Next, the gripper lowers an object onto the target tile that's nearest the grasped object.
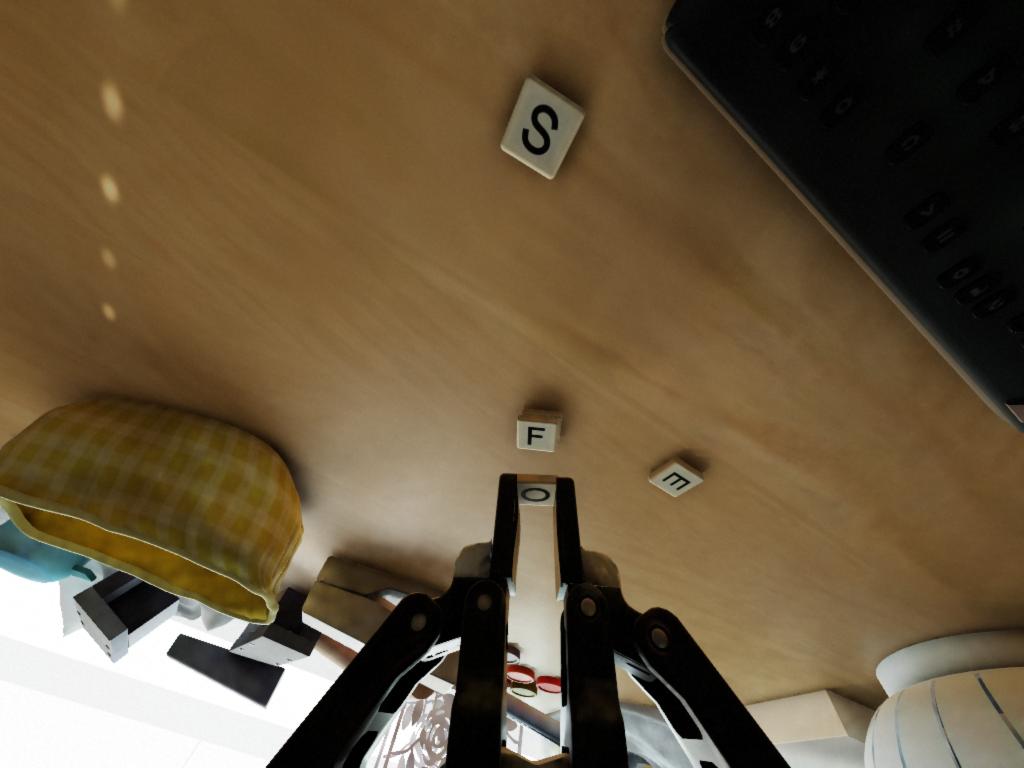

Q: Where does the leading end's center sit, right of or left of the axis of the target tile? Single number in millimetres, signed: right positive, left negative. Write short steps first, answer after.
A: Leading end at (535, 485), target tile at (536, 436)
Gap along the axis ≈ 24.3 mm
Pushed straight on, it lands at (540, 444)
Its miss has a component of 4.7 px right
Scale that way ≈ 2.13 px/mm
Offset = 4.7 / 2.13 = 2.2 mm
Answer: 2.2
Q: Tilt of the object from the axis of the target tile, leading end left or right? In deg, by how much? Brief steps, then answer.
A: Leading end at (535, 485)
10 mm back along its center line: (535, 508)
If it were straight, that would be at (533, 506)
The difference has a component of 2.6 px right
At about 2.58 px/mm, that's 2.6 / 2.58 = 1.0 mm
Its back end leans asin(1.0 / 10) = 6° that way, so its leading end points left
Answer: left, 6°
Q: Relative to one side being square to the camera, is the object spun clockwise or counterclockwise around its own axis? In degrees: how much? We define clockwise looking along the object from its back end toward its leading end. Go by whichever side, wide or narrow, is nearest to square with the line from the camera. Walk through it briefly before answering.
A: Across its leading end, its midline runs from (512, 484) to (558, 486)
Square to the camera, that would run from (513, 485) to (558, 486)
So it's rolled about 2° clockwise
Answer: clockwise, 2°
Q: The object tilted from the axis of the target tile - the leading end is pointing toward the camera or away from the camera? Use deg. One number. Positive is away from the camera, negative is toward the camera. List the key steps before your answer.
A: Leading end at (535, 485)
10 mm back along its center line: (535, 508)
If it were straight, that would be at (533, 506)
The difference has a component of 2.5 px away from the camera
At about 1.61 px/mm, that's 2.5 / 1.61 = 1.6 mm
Its back end leans asin(1.6 / 10) = 9° that way, so its leading end points toward the camera
Answer: -9
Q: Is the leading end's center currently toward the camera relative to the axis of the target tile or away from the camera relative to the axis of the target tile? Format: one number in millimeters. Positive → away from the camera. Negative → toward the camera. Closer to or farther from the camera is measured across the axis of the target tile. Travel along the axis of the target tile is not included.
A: 4.9
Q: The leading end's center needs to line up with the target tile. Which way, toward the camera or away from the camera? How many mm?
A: toward, 4.9 mm
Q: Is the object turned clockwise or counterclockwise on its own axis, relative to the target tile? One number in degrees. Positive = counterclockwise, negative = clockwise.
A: 0
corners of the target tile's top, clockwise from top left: (516, 418), (558, 422), (555, 453), (516, 449)
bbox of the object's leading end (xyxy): [512, 472, 560, 498]
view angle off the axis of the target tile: 42°
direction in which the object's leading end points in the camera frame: [0.06, -0.67, 0.74]
